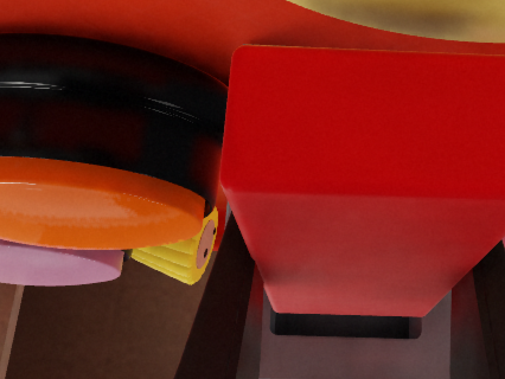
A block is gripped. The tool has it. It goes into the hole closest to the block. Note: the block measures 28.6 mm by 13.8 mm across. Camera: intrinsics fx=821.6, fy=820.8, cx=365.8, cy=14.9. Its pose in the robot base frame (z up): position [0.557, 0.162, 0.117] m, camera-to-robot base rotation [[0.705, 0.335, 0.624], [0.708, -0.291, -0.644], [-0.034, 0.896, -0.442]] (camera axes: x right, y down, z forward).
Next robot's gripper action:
Move the block 2 mm down in the image. Then push it straight in.
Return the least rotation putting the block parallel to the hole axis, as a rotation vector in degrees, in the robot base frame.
[0, 0, -1]
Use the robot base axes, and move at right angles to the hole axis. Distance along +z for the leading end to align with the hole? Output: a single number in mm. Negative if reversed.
2
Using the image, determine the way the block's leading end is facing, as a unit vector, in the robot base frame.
[0.67, -0.74, 0.00]
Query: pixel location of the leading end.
(351, 276)
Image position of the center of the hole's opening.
(347, 296)
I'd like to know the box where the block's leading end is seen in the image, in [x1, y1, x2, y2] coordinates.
[271, 236, 427, 318]
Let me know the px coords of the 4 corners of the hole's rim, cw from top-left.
(274, 254), (421, 259), (421, 339), (269, 334)
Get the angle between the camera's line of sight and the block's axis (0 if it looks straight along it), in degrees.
8.9
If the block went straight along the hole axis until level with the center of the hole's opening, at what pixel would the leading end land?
(347, 288)
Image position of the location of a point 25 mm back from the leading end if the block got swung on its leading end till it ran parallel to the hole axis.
(358, 252)
